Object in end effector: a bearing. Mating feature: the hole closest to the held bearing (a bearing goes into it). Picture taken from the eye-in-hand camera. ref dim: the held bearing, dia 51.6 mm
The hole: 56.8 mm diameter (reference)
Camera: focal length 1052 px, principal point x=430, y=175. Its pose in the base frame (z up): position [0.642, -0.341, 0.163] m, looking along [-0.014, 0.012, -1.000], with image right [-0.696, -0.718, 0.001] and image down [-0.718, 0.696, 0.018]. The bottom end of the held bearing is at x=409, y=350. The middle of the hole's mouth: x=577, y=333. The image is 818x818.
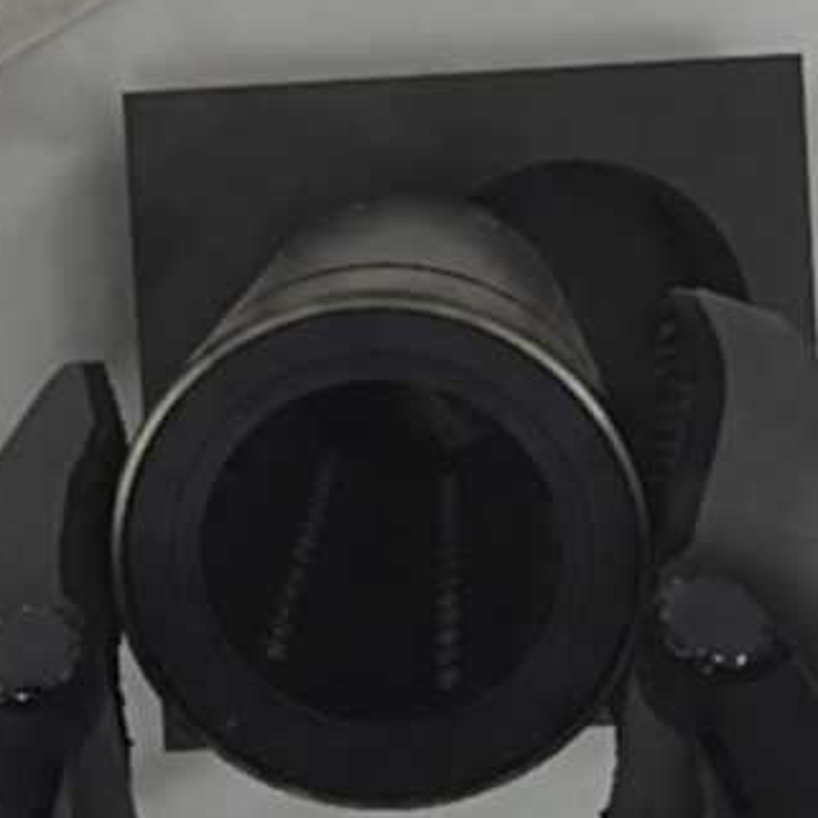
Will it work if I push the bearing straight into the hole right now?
No. Tilt the bearing's back end 6° up in the image, pivoting on its leading end. Move the bearing 27.3 mm right and 2.1 mm up in the image. Then push it straight in.
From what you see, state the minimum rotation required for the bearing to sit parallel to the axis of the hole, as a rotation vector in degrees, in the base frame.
[5, 3, 0]
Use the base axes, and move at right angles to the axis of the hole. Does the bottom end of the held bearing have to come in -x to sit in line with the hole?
Yes
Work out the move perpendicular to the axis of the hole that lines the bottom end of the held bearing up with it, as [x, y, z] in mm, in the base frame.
[-17.5, -21.1, 0.0]
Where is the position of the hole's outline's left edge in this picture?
x=403, y=333
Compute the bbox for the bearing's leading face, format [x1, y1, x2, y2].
[249, 191, 571, 504]
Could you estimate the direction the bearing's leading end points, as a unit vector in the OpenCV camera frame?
[0.02, -0.12, 0.99]
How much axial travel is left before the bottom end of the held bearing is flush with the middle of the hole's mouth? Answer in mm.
Hard to tell when looking along the axis: roughly 0 to 13 mm. A side view would settle it.
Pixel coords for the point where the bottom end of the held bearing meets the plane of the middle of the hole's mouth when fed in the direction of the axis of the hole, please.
x=410, y=346
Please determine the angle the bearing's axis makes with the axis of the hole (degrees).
6°
